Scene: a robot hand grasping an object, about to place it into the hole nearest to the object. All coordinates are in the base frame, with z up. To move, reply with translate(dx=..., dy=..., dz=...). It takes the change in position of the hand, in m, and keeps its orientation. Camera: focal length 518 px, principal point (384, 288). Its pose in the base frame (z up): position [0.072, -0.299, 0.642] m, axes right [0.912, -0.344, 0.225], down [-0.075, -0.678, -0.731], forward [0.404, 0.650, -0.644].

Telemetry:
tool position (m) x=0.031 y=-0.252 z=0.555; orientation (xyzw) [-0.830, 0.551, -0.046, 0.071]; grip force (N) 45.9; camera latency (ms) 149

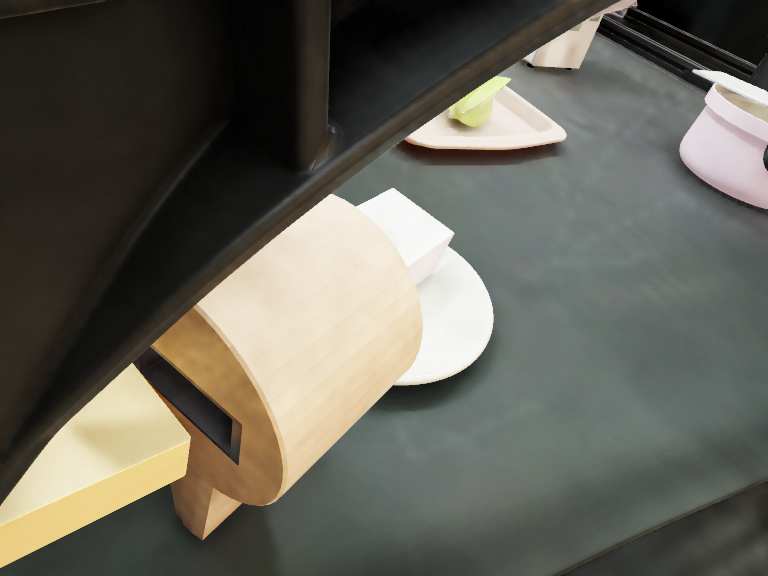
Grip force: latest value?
45.9 N
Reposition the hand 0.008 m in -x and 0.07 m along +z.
translate(dx=-0.008, dy=0.000, dz=0.070)
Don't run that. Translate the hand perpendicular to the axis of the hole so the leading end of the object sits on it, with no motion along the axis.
translate(dx=0.001, dy=-0.001, dz=0.004)
